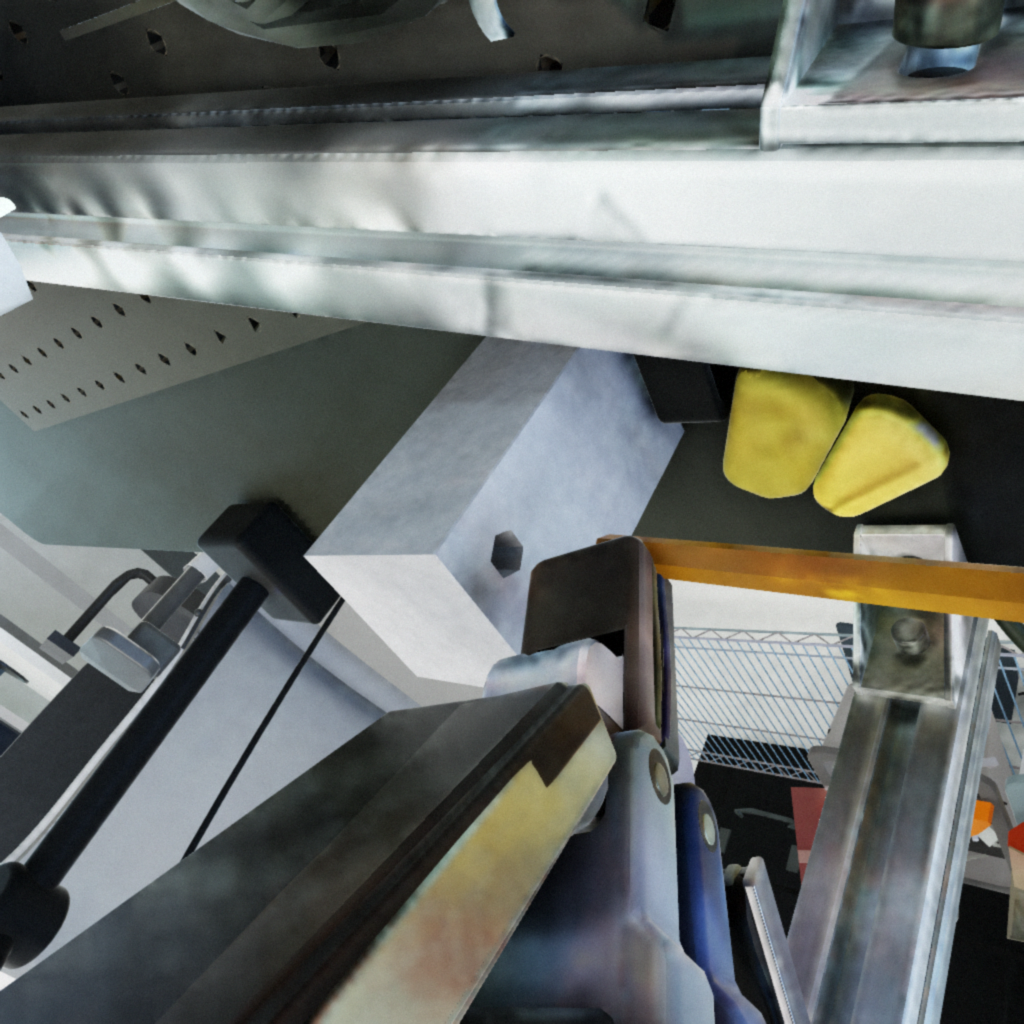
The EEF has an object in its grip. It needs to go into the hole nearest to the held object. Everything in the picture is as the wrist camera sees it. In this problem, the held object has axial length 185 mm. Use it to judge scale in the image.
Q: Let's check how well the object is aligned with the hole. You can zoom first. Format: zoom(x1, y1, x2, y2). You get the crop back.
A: zoom(400, 410, 800, 810)
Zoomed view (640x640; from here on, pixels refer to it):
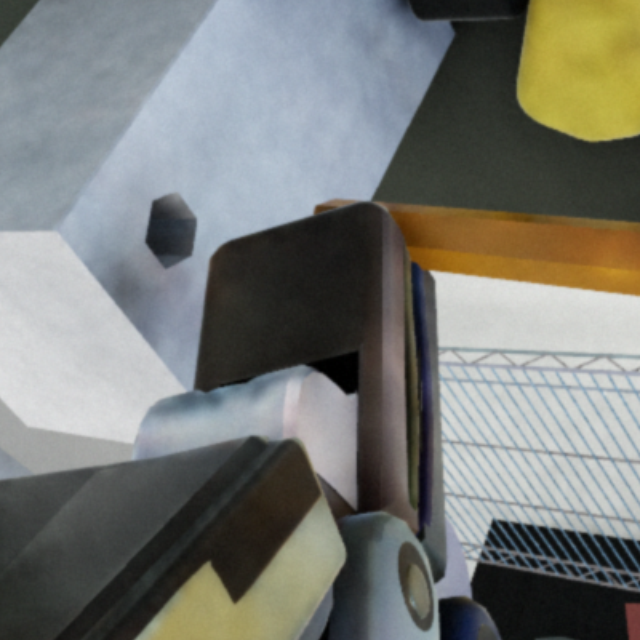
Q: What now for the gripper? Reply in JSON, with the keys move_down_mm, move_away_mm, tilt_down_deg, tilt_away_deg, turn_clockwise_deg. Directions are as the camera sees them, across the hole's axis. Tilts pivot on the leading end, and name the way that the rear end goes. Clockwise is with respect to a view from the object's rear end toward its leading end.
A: {"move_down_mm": 0.1, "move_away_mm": 4.7, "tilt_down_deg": -5, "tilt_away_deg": 3, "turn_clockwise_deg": 0}
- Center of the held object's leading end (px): x=324, y=227
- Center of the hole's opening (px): x=171, y=230
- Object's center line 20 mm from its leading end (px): x=473, y=242
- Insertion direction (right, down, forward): [-0.74, 0.05, 0.68]
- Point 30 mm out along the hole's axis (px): x=354, y=228
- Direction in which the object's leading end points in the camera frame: [-0.70, -0.04, 0.71]
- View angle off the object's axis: 52°
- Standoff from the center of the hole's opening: 29.0 mm
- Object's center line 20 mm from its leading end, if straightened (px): x=478, y=225
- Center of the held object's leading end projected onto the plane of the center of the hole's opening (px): x=147, y=229
